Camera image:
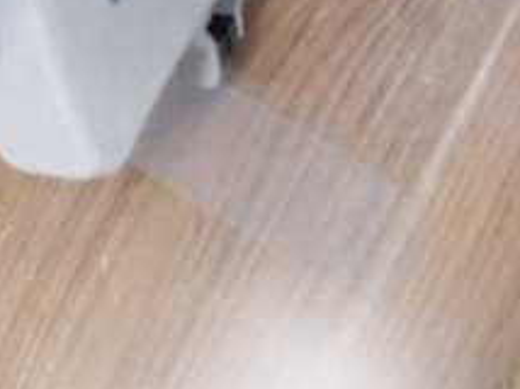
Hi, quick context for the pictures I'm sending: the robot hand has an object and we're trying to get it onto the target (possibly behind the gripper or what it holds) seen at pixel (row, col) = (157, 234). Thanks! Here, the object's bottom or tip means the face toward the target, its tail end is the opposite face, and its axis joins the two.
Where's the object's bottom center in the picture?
[267, 162]

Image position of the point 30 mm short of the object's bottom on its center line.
[277, 133]

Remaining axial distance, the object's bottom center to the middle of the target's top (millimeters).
Unclear at this size: roughly 0 to 25 mm. A closer look would help.

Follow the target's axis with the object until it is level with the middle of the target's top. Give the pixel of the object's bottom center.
[264, 181]

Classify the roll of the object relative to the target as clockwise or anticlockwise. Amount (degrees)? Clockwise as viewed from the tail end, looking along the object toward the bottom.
clockwise, 0.7°

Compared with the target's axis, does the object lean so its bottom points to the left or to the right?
left

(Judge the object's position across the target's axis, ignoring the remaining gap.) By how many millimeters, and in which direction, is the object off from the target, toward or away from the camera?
11.0 mm toward the camera
